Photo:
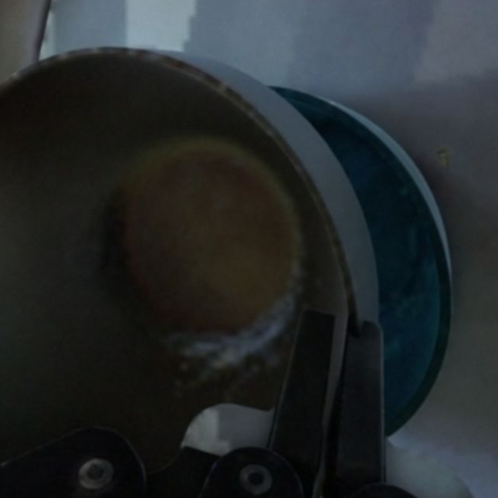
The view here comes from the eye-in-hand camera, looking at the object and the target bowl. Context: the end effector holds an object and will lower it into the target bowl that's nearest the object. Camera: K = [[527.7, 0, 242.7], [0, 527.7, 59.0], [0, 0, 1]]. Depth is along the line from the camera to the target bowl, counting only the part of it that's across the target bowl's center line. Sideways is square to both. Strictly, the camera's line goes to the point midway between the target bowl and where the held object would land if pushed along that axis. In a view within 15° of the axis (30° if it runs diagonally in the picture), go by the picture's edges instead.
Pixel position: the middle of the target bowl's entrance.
(259, 265)
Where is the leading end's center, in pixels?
(208, 235)
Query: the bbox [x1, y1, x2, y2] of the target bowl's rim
[128, 95, 438, 449]
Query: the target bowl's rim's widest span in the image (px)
367 px
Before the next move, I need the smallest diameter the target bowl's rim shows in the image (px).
293 px
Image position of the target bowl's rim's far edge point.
(146, 329)
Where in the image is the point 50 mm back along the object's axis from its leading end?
(123, 288)
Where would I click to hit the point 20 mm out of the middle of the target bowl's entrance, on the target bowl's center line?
(228, 287)
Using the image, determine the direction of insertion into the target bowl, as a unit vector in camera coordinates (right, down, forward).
[0.48, 0.02, 0.88]
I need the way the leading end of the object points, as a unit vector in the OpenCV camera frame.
[0.35, 0.06, 0.93]
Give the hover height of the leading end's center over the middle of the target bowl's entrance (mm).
6 mm
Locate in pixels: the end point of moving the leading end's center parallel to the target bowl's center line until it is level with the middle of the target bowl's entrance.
(218, 230)
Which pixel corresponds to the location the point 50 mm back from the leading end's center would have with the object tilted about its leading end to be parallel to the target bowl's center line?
(99, 290)
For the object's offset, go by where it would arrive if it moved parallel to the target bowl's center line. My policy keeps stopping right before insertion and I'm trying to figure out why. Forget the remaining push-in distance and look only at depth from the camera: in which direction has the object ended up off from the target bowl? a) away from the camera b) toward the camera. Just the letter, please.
a
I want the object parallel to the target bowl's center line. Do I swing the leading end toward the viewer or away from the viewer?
toward
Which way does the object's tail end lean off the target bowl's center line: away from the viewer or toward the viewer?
toward
